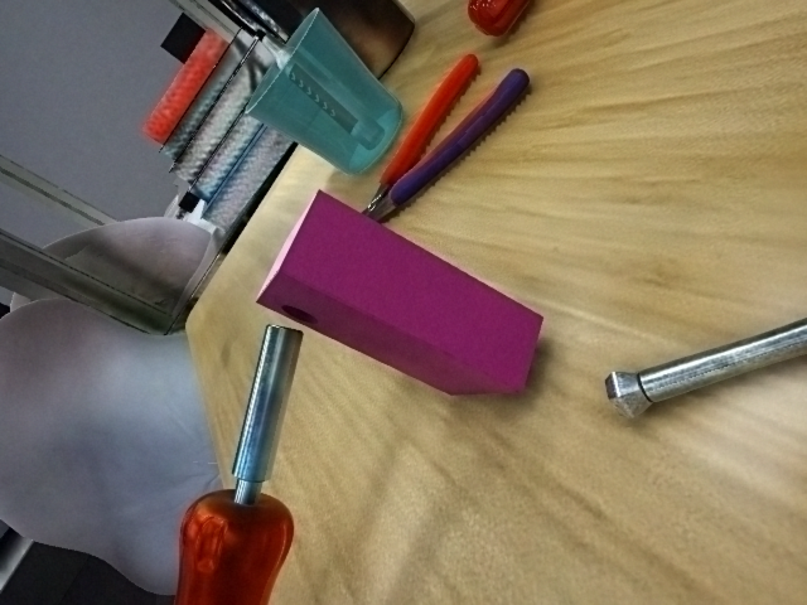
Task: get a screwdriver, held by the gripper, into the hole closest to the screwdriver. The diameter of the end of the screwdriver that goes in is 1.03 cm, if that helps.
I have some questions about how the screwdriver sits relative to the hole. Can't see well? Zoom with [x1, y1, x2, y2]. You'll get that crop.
[170, 250, 380, 460]
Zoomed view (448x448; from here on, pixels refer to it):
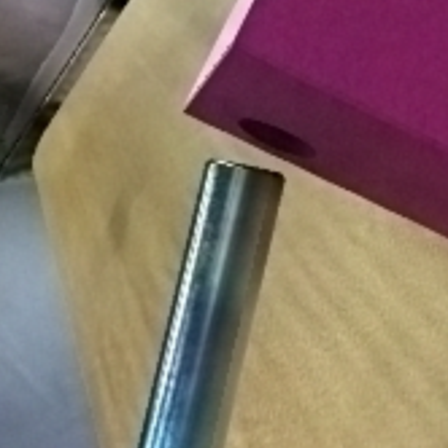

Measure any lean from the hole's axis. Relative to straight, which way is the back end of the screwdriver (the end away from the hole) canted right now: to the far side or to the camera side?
Far side

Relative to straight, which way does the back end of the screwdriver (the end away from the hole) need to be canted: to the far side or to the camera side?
Camera side

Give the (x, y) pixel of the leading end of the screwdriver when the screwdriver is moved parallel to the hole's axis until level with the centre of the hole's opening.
[263, 131]

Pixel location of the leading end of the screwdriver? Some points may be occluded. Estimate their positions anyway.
[246, 166]

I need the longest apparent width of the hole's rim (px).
86

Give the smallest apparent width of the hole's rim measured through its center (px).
20

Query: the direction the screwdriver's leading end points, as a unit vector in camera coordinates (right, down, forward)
[0.19, -0.97, 0.13]

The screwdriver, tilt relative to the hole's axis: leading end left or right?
left

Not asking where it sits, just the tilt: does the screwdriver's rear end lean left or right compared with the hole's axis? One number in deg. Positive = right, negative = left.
+12

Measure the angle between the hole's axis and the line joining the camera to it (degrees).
76

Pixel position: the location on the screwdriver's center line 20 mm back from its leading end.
[211, 320]

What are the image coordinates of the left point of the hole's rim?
[237, 121]

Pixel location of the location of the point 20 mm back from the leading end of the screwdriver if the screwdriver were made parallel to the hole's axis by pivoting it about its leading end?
[177, 311]

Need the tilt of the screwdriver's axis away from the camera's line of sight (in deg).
88

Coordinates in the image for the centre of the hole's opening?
[277, 138]

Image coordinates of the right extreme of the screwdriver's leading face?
[286, 174]

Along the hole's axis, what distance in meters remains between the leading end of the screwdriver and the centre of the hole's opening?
0.0052 m
